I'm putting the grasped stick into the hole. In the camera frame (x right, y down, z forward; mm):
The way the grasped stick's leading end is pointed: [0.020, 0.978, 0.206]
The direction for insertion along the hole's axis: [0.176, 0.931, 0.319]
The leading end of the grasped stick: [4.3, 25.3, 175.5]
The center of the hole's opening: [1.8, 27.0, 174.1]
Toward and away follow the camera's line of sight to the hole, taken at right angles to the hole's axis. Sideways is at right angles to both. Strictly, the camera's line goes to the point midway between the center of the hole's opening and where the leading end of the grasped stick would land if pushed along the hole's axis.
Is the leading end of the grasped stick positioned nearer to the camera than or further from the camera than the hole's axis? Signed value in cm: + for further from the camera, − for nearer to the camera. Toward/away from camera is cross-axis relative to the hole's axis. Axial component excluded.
0.2
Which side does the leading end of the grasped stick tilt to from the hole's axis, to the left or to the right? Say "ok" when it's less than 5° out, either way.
left
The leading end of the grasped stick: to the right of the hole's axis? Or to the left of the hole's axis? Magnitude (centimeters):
0.3 cm right
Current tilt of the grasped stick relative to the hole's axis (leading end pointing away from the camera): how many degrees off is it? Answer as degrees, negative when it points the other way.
-6
